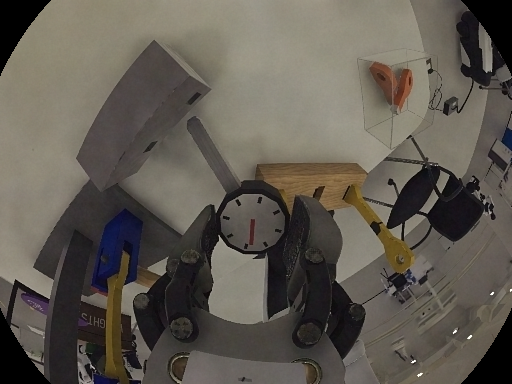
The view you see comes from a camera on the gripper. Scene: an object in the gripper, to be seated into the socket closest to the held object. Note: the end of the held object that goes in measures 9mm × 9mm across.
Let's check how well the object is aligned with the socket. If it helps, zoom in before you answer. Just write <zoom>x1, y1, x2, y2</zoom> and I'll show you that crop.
<zoom>150, 60, 250, 160</zoom>
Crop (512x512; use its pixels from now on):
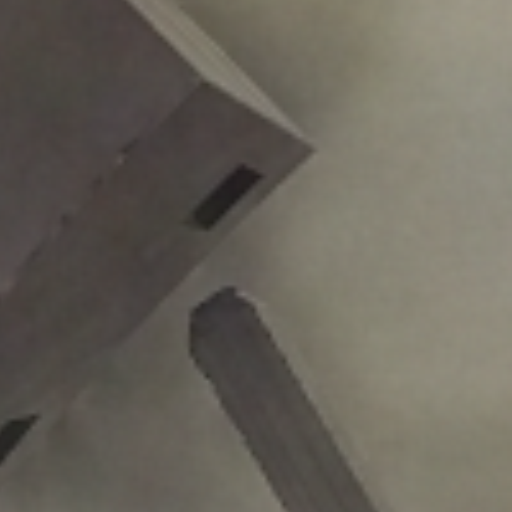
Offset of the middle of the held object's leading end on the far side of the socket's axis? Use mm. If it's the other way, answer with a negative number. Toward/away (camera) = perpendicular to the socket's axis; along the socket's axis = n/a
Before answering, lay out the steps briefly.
Leading end at (214, 299), socket at (223, 199)
Gap along the axis ≈ 8.0 mm
Pushed straight in, it lands at (171, 252)
Its miss has a component of 5.1 px away from the camera
Scale that way ≈ 2.49 px/mm
Offset = 5.1 / 2.49 = 2.0 mm
So: 2.0
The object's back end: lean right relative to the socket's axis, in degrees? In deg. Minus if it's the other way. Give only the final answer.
-11
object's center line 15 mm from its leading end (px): (278, 406)
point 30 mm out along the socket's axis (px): (393, 384)
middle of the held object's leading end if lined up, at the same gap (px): (267, 246)
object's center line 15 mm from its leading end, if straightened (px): (298, 391)
